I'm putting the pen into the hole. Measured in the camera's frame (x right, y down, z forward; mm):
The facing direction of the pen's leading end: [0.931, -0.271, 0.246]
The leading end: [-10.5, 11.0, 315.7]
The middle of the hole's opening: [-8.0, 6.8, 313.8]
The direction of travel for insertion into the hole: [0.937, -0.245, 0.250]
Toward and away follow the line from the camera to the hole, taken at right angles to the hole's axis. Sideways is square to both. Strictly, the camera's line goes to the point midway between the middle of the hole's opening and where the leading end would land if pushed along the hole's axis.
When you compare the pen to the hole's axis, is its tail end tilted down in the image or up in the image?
Down

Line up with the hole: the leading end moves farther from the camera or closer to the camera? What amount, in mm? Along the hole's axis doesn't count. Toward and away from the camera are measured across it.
2.8 mm closer

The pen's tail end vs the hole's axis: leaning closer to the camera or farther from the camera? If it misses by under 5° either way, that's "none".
none
